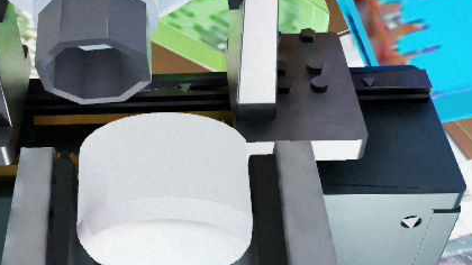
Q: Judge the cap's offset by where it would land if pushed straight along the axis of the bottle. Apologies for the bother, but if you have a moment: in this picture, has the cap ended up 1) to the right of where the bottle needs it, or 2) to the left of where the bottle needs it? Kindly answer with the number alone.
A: 1

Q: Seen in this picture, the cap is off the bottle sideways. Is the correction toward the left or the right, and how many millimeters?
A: Toward the left, 10 mm

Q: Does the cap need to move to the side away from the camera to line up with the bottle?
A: Yes

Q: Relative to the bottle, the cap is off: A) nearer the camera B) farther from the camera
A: A

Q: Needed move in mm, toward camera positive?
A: -1 mm
